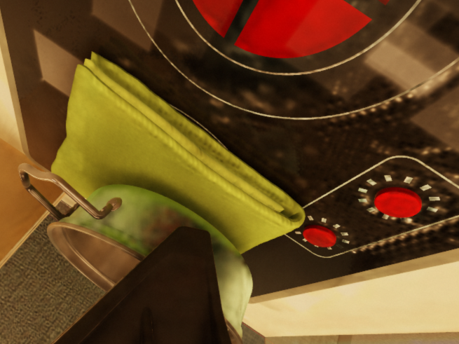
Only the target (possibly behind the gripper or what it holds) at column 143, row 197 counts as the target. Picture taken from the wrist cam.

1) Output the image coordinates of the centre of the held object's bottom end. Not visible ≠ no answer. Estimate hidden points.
(170, 240)
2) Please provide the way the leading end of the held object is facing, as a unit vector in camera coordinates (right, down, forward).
[0.48, -0.71, 0.52]
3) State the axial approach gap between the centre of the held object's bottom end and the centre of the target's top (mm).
8
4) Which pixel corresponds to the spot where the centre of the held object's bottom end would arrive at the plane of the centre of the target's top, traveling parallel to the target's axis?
(178, 227)
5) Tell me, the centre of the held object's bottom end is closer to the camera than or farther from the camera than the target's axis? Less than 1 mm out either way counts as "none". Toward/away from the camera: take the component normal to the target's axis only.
farther
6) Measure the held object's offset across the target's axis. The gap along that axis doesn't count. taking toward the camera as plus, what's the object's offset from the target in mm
-7 mm
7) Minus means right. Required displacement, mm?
23 mm
